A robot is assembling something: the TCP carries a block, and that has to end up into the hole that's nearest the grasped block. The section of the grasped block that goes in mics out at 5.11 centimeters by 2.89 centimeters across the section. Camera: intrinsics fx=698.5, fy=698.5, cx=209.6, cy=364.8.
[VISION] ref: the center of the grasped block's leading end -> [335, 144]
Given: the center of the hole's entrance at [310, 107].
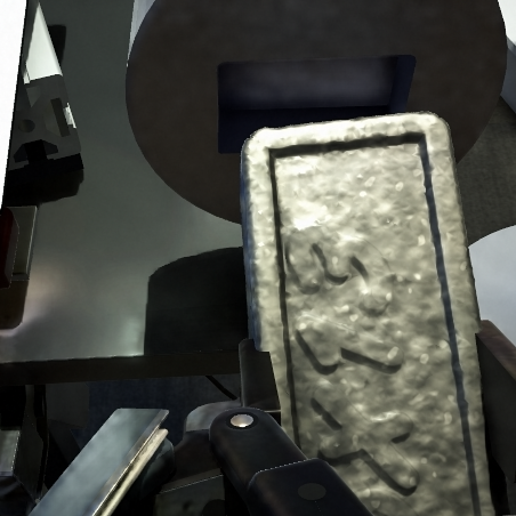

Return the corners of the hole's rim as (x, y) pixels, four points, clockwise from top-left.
[213, 61], [418, 54], [396, 148], [218, 154]
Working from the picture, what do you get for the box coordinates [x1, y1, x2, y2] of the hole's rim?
[213, 54, 418, 154]
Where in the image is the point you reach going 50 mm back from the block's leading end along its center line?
[357, 330]
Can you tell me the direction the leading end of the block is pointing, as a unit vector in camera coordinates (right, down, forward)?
[-0.07, -0.98, 0.20]
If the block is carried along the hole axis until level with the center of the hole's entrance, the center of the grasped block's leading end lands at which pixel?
[327, 80]
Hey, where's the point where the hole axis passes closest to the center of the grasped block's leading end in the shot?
[316, 171]
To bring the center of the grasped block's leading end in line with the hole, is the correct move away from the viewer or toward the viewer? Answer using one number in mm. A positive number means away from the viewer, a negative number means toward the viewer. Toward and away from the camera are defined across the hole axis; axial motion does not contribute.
+8.3
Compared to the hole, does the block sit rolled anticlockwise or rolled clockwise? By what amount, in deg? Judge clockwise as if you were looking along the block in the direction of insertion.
anticlockwise, 1°
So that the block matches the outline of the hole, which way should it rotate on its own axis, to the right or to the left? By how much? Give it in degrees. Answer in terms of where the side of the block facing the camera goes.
right, 1°
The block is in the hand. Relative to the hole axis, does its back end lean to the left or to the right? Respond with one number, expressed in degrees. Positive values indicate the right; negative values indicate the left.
0
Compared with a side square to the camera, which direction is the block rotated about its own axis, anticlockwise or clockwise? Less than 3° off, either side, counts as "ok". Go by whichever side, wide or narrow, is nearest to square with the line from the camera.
clockwise
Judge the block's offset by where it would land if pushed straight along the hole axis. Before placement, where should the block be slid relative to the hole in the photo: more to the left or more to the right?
It should be slid more to the left.
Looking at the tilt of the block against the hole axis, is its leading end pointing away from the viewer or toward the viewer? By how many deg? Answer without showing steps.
toward, 19°
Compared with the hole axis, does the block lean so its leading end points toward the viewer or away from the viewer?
toward
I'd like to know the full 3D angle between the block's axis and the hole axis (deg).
19°
